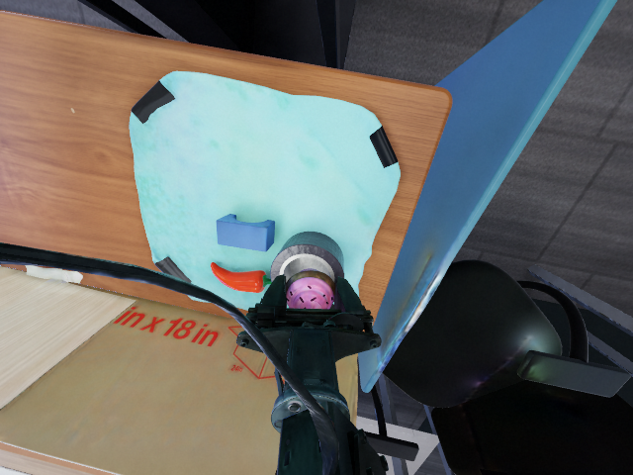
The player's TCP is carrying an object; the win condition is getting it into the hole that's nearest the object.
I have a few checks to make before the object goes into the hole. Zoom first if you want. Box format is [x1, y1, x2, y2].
[260, 230, 370, 340]
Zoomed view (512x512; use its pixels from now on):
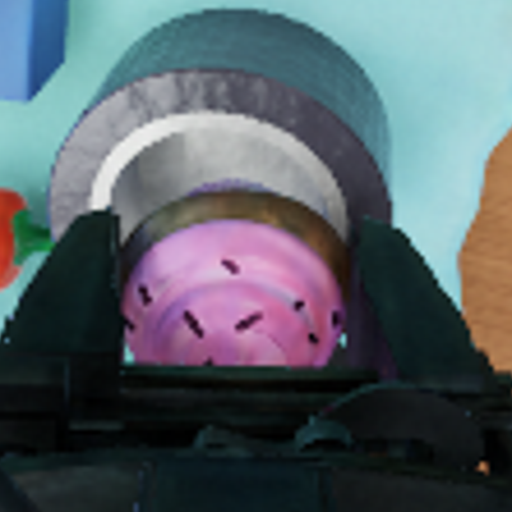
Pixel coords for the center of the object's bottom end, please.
(231, 232)
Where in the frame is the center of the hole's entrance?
(217, 227)
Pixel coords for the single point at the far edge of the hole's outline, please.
(193, 315)
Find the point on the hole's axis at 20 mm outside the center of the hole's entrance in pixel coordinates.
(202, 278)
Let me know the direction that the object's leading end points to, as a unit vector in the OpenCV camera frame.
[-0.04, -0.37, 0.93]
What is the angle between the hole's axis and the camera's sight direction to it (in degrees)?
35°
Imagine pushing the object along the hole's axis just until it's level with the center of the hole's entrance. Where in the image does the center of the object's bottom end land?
(232, 226)
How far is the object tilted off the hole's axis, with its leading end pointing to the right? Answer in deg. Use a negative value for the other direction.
-9
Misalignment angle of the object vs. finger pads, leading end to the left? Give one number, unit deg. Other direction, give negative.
0
